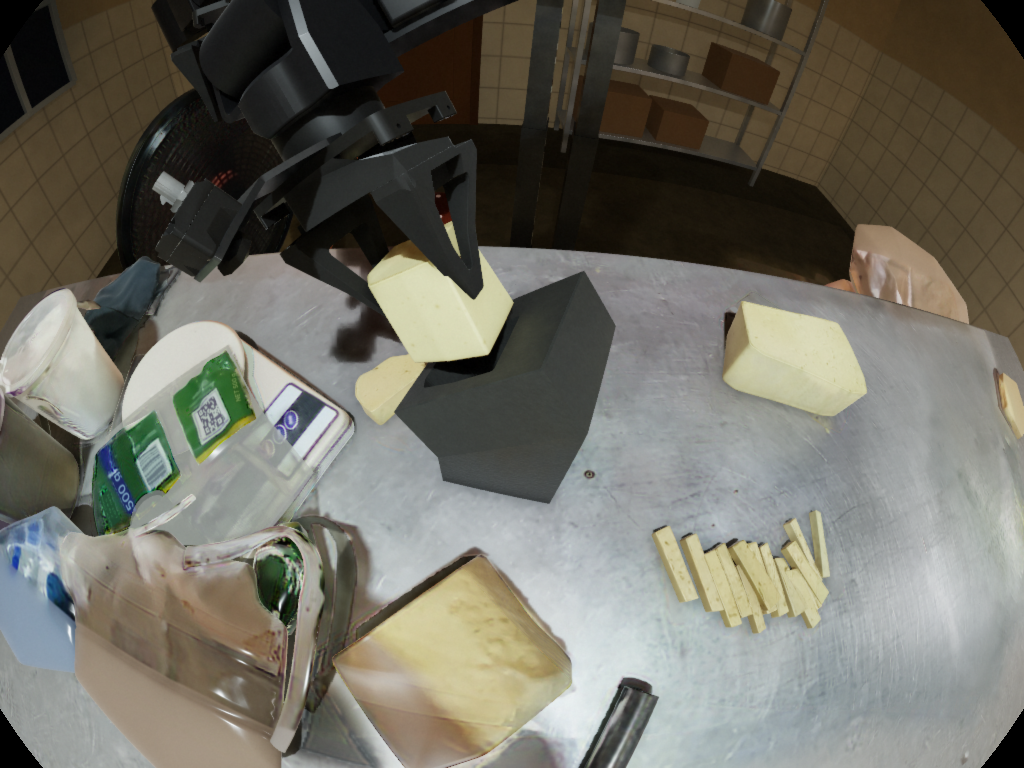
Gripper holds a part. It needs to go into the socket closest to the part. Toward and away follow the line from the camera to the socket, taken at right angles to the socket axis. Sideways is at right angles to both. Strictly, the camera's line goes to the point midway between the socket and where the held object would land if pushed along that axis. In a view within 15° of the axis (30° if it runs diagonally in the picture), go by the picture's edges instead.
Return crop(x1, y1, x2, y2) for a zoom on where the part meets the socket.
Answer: crop(350, 210, 550, 410)
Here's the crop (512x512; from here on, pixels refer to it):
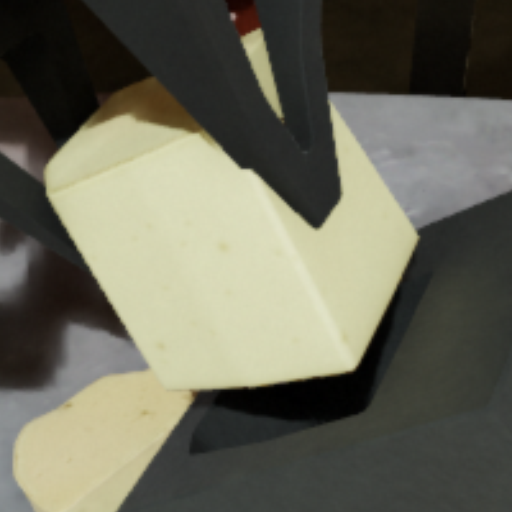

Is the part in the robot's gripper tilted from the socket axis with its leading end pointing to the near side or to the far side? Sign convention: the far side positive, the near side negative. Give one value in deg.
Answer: 7

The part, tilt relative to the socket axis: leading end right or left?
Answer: left

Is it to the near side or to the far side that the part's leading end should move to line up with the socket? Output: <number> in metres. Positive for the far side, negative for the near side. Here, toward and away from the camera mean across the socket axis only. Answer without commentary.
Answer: -0.0074

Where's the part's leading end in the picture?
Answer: (283, 323)

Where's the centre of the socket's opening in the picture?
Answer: (301, 371)

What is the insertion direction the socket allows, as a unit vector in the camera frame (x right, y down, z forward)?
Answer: [0.54, 0.71, 0.45]

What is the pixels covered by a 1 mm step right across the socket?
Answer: 4.4

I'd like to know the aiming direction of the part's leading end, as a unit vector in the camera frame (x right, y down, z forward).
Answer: [0.42, 0.72, 0.55]

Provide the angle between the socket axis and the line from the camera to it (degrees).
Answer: 70

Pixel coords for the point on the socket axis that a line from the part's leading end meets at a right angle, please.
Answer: (276, 340)

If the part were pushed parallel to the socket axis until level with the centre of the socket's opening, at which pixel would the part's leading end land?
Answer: (306, 353)
